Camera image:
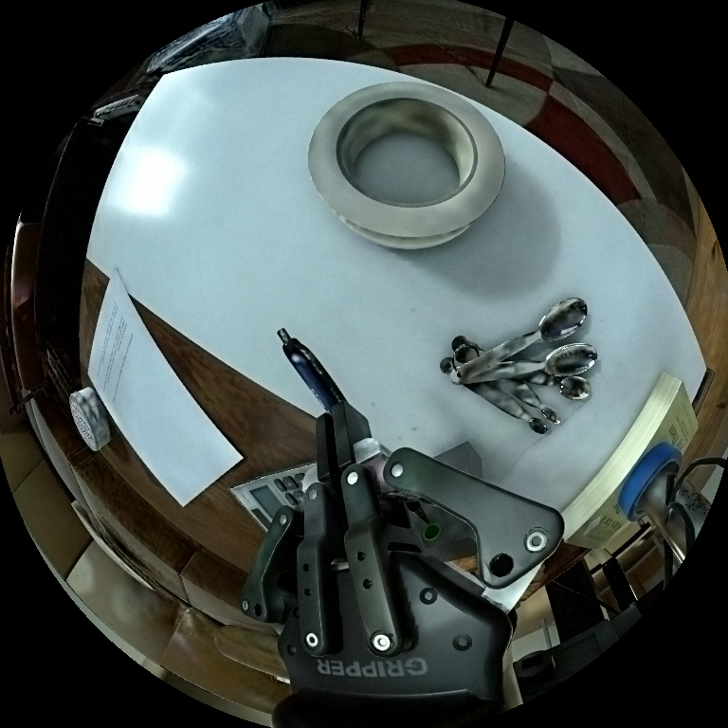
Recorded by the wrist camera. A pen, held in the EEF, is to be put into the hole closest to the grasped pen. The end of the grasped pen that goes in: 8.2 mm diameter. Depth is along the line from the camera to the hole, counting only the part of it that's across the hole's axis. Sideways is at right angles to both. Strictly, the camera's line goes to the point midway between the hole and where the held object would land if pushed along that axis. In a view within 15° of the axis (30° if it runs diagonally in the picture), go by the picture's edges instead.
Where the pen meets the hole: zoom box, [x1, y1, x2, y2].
[380, 470, 480, 570]
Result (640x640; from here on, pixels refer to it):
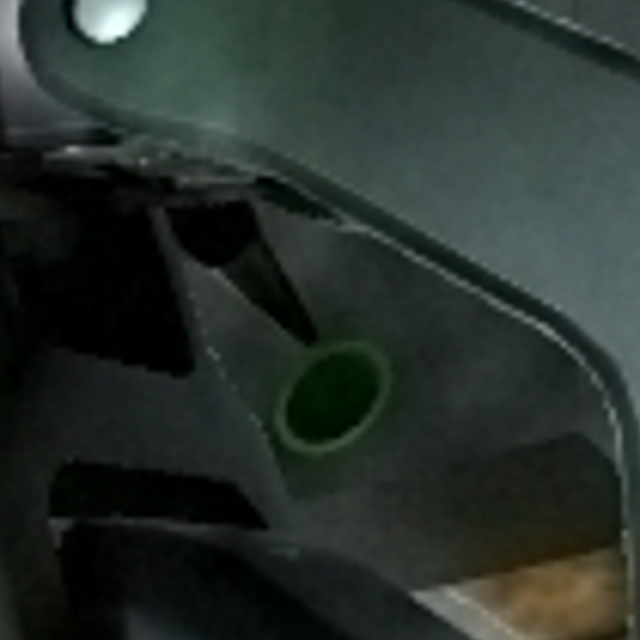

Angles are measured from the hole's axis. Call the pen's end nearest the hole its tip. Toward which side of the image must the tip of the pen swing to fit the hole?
Right

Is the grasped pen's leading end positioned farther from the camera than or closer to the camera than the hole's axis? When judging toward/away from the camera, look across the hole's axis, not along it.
Farther

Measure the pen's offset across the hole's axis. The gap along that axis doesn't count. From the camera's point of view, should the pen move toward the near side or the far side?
Toward the near side.

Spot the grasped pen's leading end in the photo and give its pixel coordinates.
(312, 342)

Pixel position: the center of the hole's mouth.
(332, 396)

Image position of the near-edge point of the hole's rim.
(362, 421)

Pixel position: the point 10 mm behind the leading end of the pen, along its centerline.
(262, 283)

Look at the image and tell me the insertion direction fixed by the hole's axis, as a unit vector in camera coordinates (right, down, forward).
[0.64, 0.75, 0.13]

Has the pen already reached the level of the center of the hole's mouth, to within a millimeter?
Yes

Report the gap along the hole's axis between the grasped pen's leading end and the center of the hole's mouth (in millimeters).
0

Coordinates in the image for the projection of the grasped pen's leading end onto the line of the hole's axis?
(332, 396)

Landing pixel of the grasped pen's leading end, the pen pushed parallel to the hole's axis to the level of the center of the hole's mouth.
(313, 342)

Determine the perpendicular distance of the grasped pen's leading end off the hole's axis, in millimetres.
8
